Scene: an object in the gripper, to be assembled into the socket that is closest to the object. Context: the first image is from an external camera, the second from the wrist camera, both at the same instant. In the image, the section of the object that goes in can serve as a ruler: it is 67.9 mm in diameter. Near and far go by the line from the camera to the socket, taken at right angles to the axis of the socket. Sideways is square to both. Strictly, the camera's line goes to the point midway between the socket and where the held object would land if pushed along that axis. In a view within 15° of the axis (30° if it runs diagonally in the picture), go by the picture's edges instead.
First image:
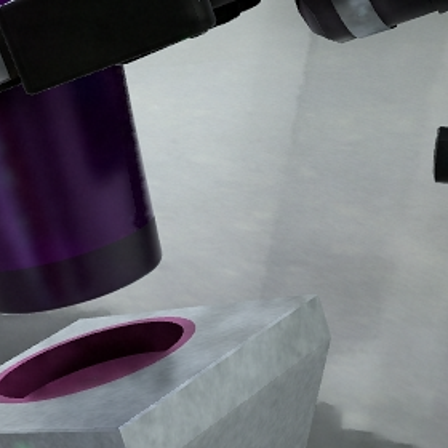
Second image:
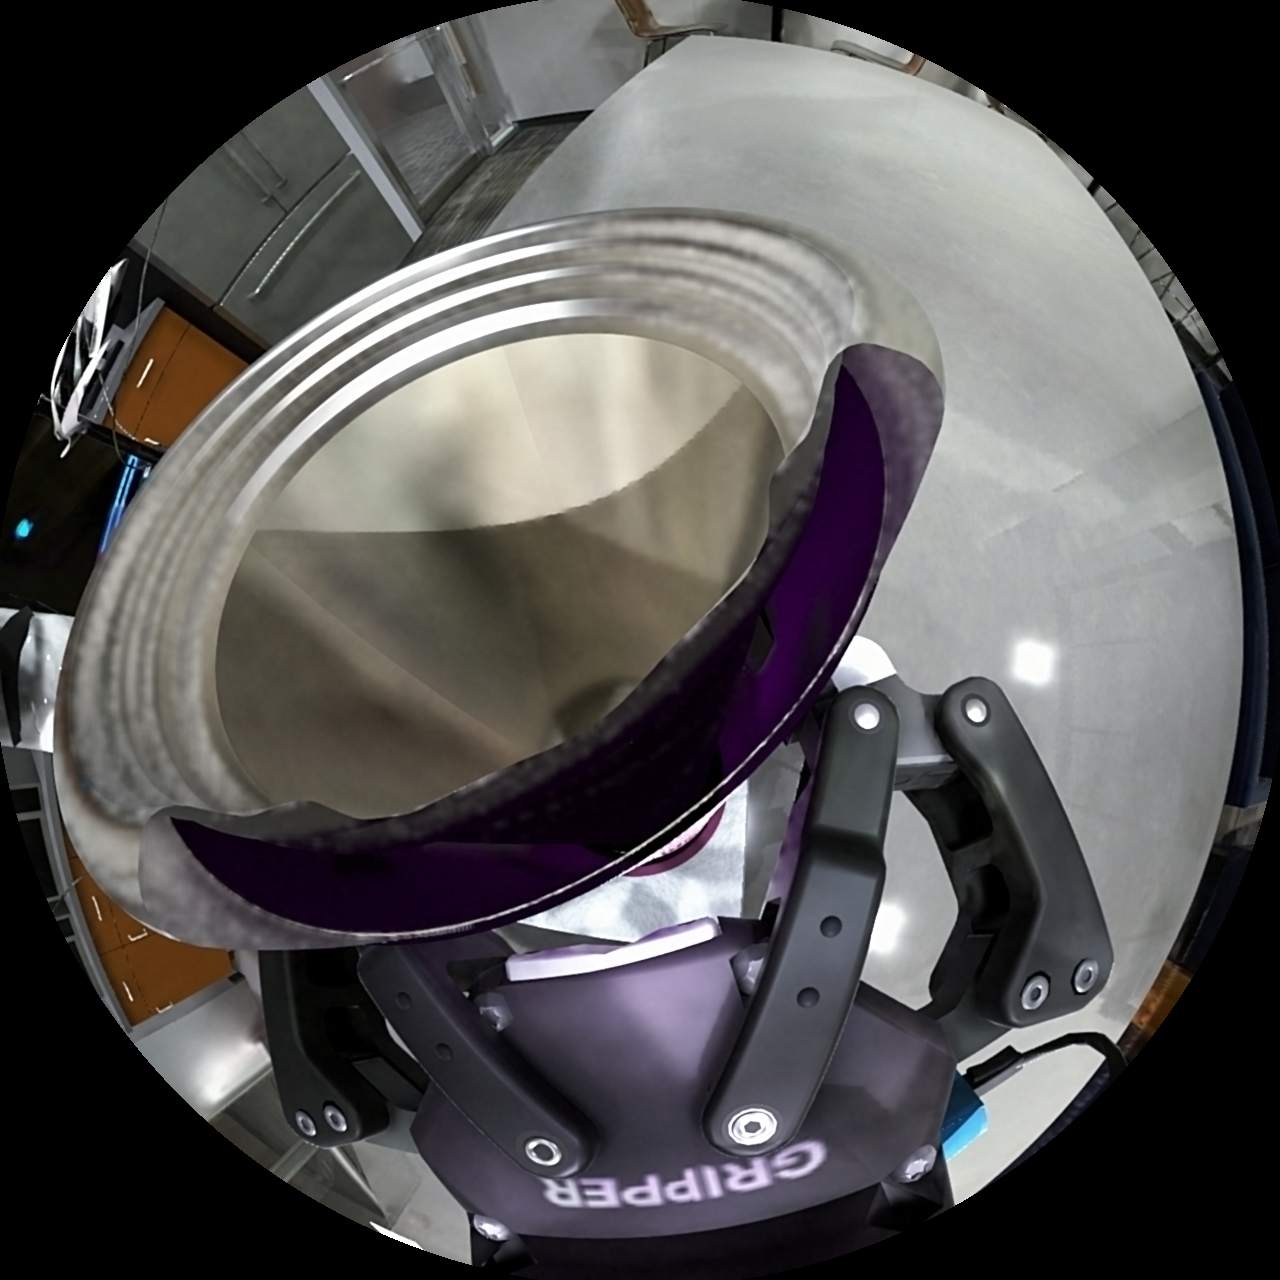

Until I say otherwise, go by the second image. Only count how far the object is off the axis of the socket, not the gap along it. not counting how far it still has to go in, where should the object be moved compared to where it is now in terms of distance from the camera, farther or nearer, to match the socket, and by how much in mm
farther, 2.9 mm
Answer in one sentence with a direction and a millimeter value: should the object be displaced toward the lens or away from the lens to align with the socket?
It should be displaced 2.9 mm away from the lens.
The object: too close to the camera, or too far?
Too close
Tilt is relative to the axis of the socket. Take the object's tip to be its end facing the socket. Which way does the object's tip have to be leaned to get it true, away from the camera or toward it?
Toward
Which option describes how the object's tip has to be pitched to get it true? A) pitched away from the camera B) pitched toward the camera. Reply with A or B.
B
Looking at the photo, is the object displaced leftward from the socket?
No
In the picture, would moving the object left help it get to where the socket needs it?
Yes
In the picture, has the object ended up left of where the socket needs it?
No
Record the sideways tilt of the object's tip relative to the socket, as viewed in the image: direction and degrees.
Right, 3°
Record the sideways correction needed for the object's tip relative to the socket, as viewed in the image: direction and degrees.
Left, 3°
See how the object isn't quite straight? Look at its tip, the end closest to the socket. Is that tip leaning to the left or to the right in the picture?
Right
